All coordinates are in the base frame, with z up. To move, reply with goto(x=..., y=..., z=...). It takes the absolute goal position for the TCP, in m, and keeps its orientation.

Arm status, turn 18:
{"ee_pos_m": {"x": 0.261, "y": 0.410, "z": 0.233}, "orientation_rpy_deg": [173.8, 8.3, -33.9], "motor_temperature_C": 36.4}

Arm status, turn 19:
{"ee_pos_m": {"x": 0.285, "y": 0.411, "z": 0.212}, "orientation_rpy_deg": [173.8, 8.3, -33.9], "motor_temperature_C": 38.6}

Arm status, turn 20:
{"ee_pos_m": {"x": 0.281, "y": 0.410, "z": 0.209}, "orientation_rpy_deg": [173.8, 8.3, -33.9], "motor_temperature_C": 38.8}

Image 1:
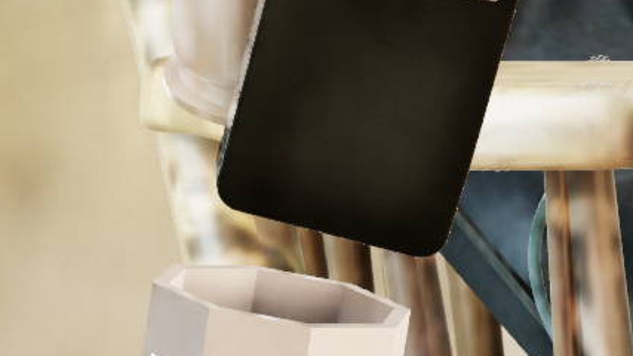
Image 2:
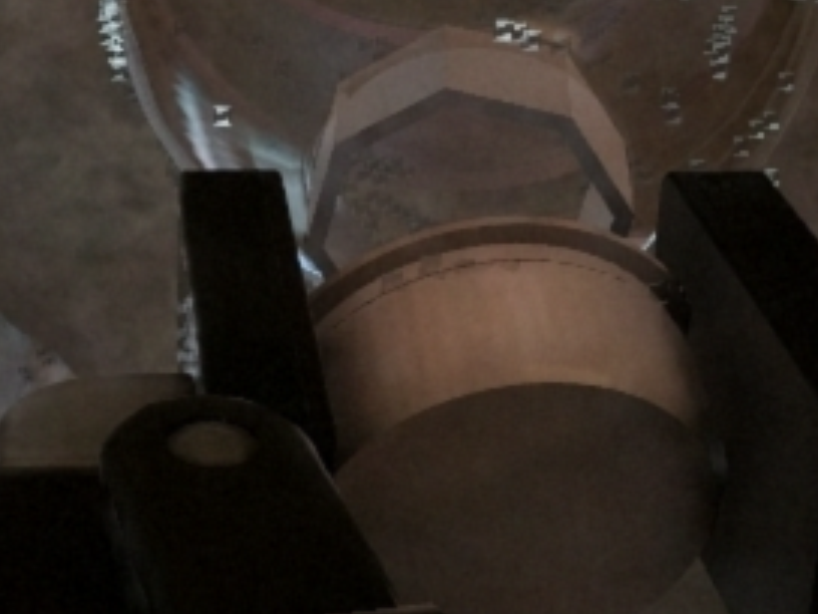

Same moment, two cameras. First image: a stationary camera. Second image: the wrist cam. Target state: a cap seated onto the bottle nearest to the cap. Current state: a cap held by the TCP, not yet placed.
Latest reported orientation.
[173.8, 8.3, -33.9]
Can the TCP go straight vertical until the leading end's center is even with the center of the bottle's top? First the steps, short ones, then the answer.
Now at {"x": 0.281, "y": 0.410, "z": 0.209}
Move by {"x": 0.000, "y": 0.000, "z": -0.021}
x: 0.281 + 0.000 = 0.281
y: 0.410 + 0.000 = 0.410
z: 0.209 - 0.021 = 0.188
=> goto(x=0.281, y=0.410, z=0.188)
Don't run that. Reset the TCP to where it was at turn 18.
goto(x=0.261, y=0.410, z=0.233)
